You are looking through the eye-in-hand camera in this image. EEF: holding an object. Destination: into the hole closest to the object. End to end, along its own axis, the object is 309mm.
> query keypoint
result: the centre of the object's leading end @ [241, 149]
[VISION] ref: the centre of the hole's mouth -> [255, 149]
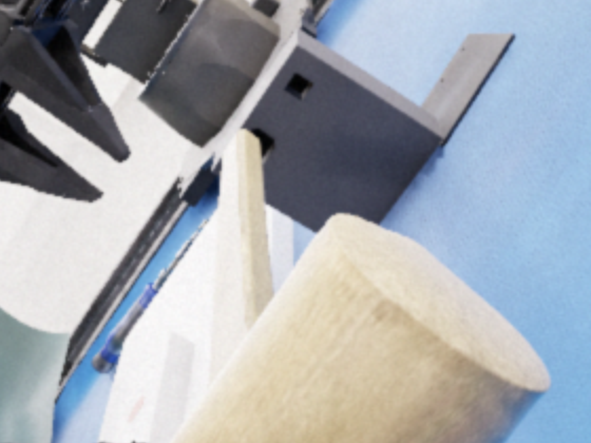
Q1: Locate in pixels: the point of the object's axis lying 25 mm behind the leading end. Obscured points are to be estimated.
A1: [242, 165]

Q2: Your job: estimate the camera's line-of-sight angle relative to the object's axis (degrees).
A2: 15

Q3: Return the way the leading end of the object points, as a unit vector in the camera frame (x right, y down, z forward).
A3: [-0.10, -0.36, 0.93]

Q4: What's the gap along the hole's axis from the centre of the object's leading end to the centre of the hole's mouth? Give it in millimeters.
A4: Unclear from this far: roughly 13 to 60 mm. A closer look would settle it.

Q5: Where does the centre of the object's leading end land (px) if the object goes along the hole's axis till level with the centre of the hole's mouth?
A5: [244, 129]

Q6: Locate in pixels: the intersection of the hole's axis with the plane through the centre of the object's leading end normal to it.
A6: [253, 170]

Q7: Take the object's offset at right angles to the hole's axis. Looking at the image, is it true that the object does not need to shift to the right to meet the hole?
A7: No

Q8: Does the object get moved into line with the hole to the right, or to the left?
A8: right

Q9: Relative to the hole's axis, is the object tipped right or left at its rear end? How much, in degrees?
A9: 3 deg right

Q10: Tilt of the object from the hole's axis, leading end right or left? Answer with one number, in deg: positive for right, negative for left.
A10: -3

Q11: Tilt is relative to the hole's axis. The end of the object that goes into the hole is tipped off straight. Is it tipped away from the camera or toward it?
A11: away

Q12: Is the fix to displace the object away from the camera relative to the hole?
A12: Yes

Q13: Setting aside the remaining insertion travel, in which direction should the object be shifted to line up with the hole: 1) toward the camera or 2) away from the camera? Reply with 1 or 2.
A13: 2

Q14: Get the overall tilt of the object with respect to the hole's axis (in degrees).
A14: 7
